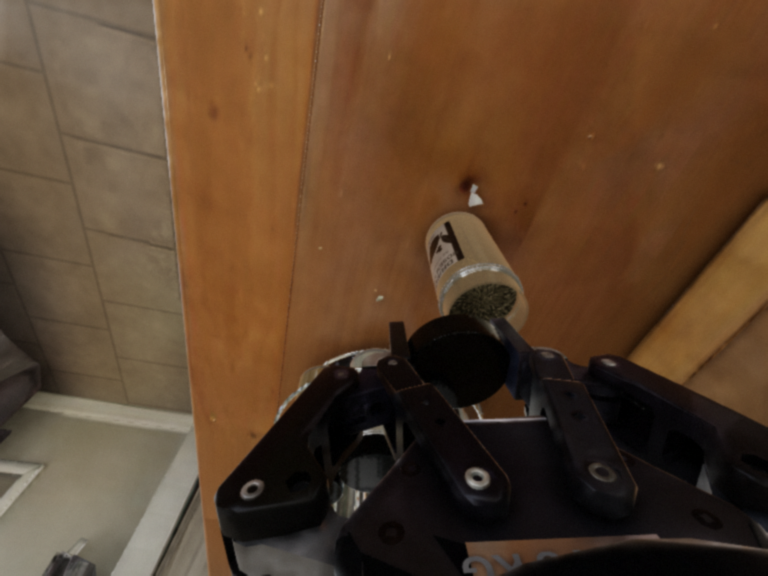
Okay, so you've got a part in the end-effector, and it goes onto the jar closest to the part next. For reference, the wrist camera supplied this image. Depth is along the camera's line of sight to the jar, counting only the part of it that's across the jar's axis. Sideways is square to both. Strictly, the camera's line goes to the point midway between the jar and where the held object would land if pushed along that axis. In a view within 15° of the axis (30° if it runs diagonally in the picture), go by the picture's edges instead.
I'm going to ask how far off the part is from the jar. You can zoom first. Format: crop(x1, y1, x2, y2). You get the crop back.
crop(330, 170, 570, 410)
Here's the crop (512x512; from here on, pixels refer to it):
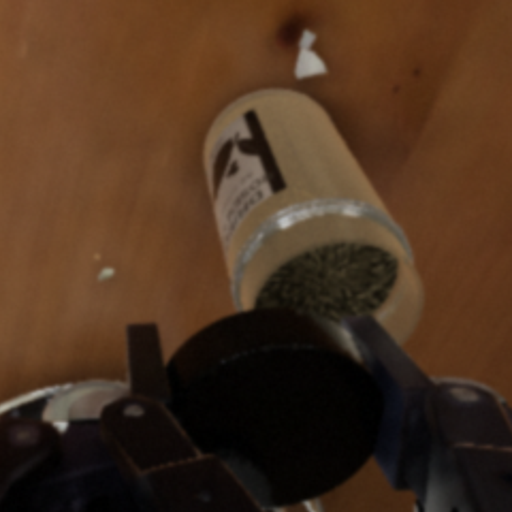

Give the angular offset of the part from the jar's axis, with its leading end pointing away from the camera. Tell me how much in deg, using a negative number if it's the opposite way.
0

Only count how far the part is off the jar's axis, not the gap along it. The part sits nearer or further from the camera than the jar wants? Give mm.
Further, 1.1 mm.

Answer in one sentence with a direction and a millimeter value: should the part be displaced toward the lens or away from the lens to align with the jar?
It should be displaced 1.1 mm toward the lens.

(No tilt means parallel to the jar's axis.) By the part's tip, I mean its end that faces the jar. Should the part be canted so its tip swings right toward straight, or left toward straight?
Right

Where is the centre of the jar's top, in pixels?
[334, 312]

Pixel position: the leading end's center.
[261, 392]

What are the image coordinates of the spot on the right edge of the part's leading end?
[364, 360]

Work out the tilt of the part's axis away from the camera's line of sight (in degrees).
44

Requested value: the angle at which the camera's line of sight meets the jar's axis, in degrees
40

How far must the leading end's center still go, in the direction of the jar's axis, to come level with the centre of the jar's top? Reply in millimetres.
17.3 mm

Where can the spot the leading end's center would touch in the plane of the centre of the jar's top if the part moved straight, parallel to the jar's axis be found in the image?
[249, 340]

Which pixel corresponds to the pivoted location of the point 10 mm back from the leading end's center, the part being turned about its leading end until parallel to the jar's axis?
[269, 427]
